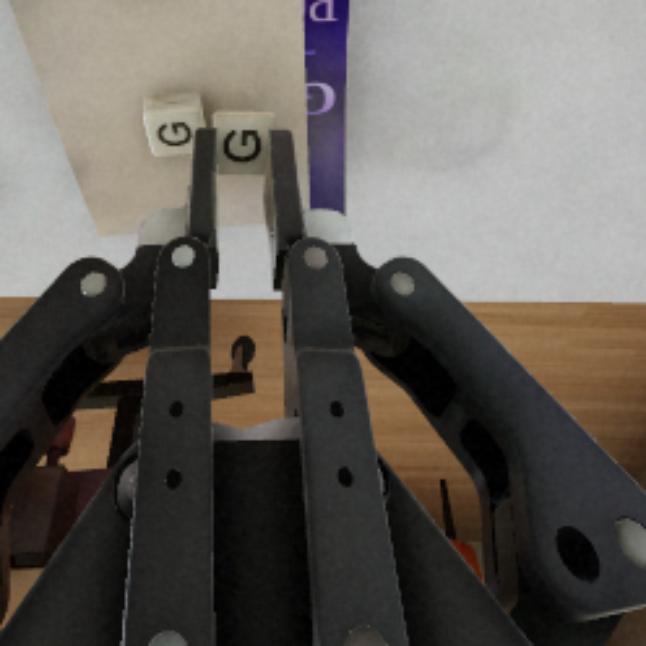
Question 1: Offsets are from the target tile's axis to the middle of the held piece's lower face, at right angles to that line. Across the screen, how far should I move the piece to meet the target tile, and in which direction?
22.1 mm to the left

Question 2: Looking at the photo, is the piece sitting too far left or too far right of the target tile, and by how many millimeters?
Too far right, 22.1 mm

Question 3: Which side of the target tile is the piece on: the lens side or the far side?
the lens side

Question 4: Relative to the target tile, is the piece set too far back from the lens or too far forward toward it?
Too far forward toward the lens, 8.7 mm.

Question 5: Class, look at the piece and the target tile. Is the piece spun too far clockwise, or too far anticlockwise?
clockwise

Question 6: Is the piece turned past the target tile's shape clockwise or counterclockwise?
clockwise

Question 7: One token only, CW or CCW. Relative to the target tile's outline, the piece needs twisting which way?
CCW

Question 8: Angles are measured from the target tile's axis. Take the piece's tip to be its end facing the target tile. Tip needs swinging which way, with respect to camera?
Toward the camera.

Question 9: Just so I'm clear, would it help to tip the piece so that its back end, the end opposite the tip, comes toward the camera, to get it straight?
No

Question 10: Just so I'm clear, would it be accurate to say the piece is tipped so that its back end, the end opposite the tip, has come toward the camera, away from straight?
Yes
